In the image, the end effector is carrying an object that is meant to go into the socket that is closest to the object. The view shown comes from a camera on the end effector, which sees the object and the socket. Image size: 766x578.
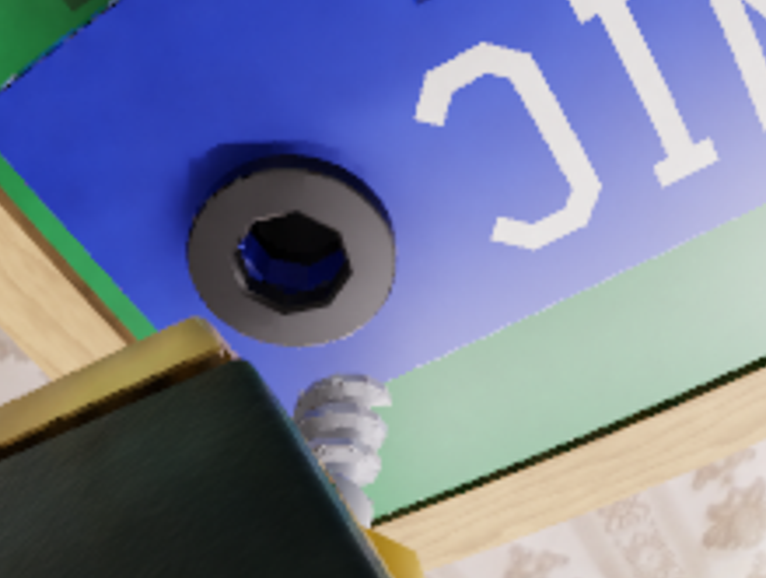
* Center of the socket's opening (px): (290, 264)
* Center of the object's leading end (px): (346, 392)
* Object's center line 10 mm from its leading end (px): (331, 454)
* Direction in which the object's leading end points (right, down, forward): [0.21, -0.61, 0.77]
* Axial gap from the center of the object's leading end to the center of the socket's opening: 9.7 mm
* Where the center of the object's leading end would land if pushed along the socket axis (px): (348, 340)
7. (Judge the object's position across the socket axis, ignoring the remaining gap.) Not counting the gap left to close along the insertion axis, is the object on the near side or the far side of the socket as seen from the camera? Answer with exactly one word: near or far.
far
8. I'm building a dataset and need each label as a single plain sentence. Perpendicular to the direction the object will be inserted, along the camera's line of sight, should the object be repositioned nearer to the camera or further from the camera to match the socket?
It should be repositioned nearer to the camera.
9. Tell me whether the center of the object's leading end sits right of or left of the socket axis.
Right
